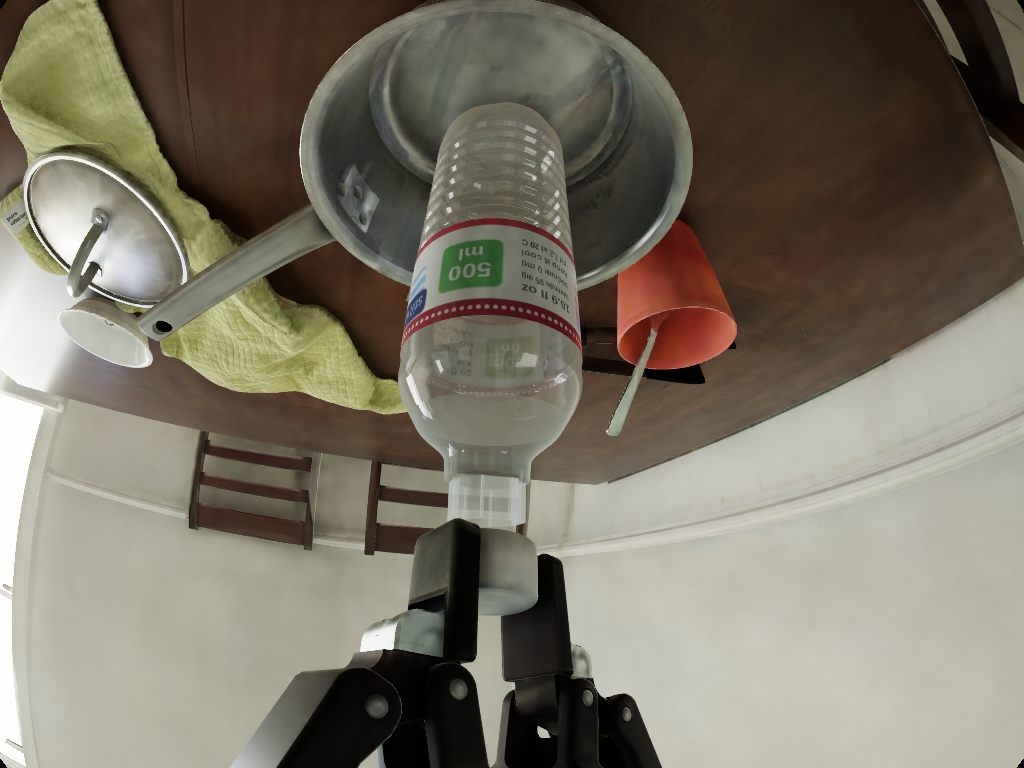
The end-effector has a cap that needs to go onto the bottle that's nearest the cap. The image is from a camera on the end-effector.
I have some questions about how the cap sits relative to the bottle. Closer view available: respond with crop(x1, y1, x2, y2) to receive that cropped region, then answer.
crop(420, 510, 560, 650)
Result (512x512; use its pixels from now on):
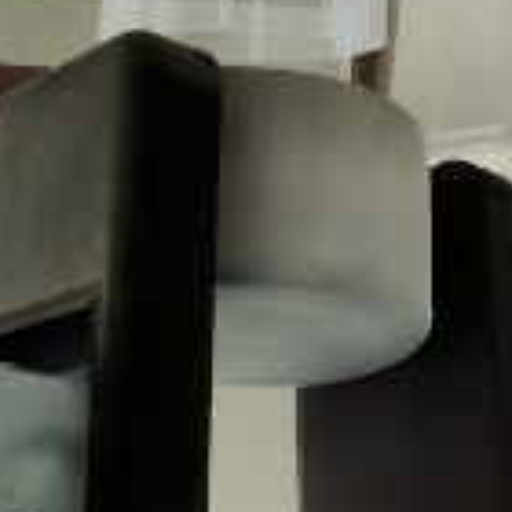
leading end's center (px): (241, 147)
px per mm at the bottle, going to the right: 11.6
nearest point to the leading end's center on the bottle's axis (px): (238, 152)

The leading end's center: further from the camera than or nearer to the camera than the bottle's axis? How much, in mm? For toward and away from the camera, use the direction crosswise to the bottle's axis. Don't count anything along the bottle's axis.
Can't tell exactly from this view: somewhere between 10.0 mm nearer and 2.0 mm further. A closer look or another angle would help.
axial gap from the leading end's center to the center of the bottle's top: 9.3 mm
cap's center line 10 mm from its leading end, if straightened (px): (238, 269)
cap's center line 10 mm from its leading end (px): (239, 261)
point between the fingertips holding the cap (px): (254, 136)
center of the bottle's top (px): (240, 45)
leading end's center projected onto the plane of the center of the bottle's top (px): (244, 34)

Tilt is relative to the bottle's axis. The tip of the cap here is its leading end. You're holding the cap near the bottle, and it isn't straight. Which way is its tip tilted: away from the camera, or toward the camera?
away

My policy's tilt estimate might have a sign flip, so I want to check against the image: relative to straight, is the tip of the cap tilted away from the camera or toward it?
The tip is tilted away from the camera.
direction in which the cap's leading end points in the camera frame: [-0.01, -0.69, 0.72]
